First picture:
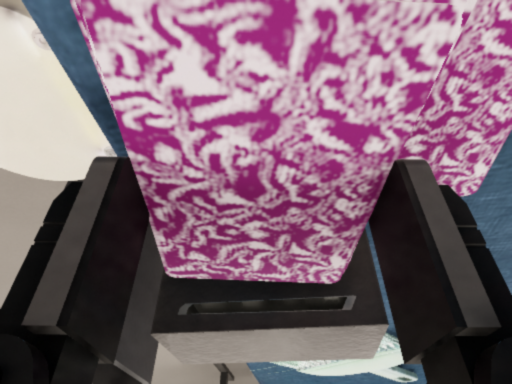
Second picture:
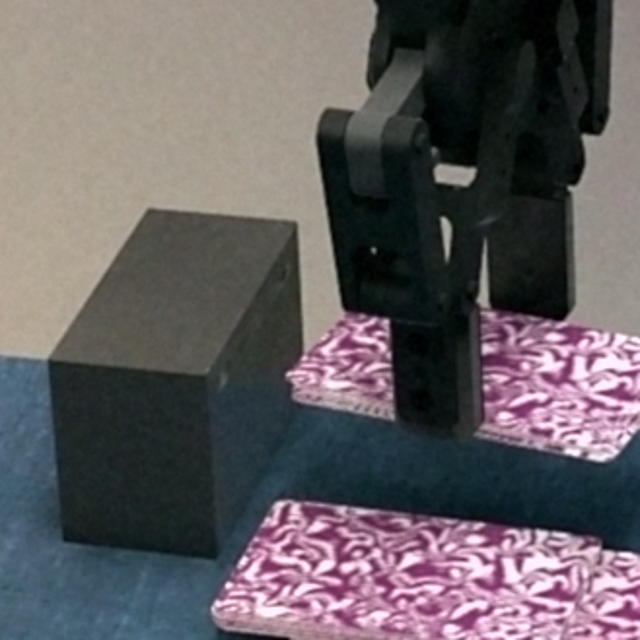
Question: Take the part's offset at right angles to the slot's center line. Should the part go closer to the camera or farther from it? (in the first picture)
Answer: Closer
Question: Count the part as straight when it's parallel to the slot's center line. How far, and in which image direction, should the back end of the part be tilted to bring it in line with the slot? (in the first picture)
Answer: 8° to the left
